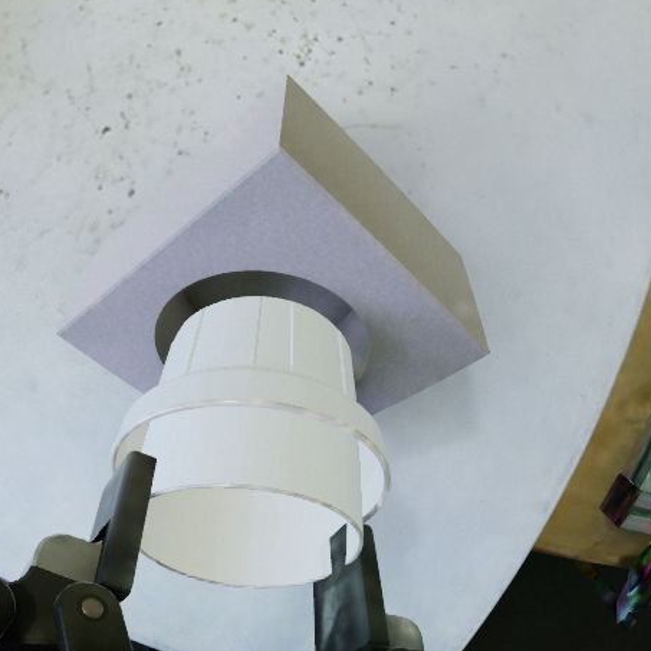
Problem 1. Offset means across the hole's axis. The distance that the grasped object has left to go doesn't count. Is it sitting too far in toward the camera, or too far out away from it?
Too far in toward the camera
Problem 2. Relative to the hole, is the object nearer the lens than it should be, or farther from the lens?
Nearer
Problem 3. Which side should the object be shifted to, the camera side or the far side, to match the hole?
The far side, 3.5 mm.
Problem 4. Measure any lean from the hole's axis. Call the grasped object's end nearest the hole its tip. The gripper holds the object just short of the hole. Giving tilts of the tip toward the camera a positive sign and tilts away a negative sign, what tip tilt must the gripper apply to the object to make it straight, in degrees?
+4°
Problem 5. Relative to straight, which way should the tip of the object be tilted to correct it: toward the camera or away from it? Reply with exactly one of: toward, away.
toward
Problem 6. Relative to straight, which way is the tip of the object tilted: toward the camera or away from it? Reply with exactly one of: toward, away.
away
